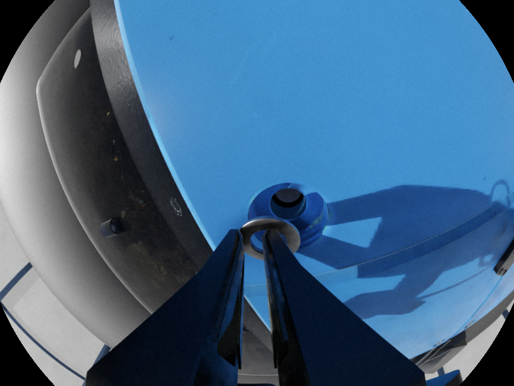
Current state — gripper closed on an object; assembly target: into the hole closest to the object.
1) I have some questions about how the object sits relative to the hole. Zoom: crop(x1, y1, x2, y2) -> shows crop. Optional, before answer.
crop(220, 140, 400, 320)
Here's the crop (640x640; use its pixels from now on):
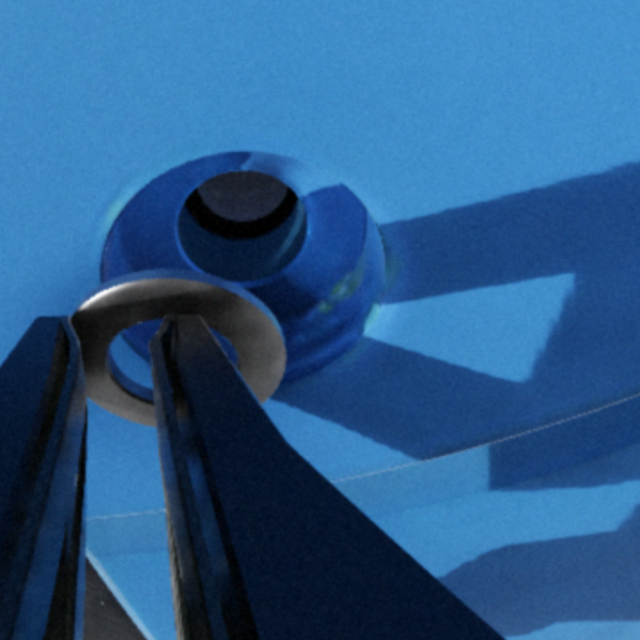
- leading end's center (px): [174, 351]
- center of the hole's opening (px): [244, 285]
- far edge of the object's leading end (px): [174, 418]
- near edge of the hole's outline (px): [252, 151]
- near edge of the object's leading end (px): [173, 266]
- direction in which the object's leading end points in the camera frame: [0.12, -0.55, 0.82]
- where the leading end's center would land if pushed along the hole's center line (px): [177, 317]

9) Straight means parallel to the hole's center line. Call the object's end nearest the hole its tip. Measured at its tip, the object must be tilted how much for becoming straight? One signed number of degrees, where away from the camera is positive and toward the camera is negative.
+8°

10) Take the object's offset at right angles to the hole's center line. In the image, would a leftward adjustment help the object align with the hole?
No

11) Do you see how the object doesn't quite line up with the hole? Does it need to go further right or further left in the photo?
It needs to go further right.

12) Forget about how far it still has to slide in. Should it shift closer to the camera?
Yes

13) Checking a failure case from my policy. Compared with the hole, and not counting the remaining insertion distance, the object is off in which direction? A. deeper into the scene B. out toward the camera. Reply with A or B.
A
